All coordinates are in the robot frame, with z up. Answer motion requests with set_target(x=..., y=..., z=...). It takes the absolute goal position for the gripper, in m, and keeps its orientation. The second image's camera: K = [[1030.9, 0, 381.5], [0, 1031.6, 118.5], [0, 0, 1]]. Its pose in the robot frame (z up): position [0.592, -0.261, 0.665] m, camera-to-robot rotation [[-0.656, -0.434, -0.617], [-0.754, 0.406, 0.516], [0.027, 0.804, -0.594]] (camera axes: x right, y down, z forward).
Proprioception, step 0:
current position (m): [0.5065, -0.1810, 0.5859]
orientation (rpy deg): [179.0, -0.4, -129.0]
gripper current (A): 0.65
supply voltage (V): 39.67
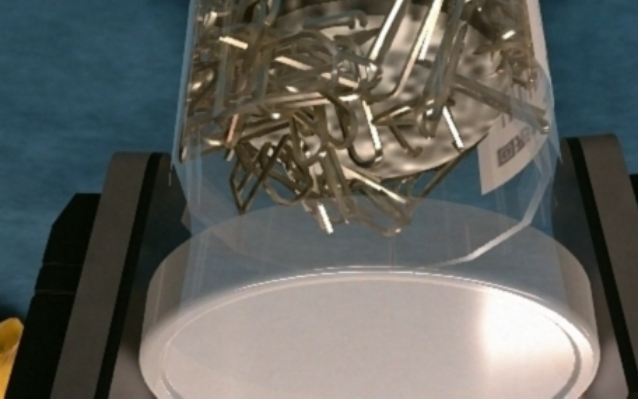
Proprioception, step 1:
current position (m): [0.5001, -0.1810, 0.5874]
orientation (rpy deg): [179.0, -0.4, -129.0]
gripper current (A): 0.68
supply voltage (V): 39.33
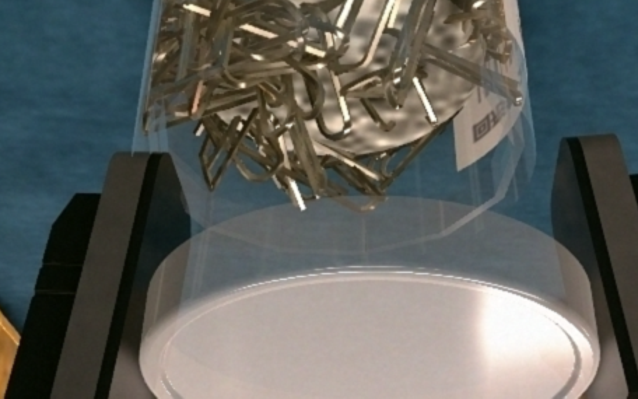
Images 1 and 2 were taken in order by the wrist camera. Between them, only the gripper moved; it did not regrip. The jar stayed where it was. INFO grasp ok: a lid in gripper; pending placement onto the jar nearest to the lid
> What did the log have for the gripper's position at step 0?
[0.5065, -0.1810, 0.5859]

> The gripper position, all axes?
[0.5001, -0.1810, 0.5874]

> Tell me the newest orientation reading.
[179.0, -0.4, -129.0]
